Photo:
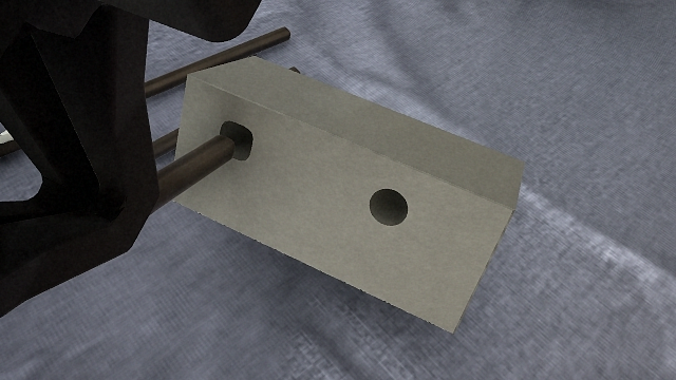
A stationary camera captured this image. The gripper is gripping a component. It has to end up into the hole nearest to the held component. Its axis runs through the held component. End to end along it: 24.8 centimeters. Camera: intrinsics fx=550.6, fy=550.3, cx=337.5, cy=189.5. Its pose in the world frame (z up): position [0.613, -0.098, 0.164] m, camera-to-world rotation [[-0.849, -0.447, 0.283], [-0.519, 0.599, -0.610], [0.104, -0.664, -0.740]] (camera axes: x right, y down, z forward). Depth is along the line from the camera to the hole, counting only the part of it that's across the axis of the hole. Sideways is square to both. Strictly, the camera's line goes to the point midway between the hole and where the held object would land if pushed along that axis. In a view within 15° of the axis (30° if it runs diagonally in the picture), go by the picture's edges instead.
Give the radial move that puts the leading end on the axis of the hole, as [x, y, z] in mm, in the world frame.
[-1.7, -0.9, 1.7]
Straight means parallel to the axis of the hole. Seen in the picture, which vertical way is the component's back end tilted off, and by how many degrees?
Down, 3°
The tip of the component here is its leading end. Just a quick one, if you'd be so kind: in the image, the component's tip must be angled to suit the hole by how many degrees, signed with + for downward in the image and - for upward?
+3°
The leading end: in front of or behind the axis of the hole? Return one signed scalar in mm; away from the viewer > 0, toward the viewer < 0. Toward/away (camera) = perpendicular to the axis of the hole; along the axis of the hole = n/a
2.6
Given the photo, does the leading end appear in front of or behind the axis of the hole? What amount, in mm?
Behind, 2.6 mm
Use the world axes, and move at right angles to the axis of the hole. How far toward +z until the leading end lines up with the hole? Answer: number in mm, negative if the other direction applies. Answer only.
1.7
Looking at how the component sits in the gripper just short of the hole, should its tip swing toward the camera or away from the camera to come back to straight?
Its tip should swing 3° away from the camera.
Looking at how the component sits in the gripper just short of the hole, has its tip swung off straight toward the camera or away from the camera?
Its tip has swung 3° toward the camera.
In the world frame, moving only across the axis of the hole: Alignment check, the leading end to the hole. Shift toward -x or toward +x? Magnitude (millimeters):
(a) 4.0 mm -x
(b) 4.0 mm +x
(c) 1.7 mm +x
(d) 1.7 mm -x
d
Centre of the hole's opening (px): (235, 141)
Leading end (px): (225, 146)
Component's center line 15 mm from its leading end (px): (192, 167)
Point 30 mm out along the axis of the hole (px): (163, 178)
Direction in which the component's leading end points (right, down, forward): [0.37, -0.41, 0.83]
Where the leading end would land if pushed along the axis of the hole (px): (228, 144)
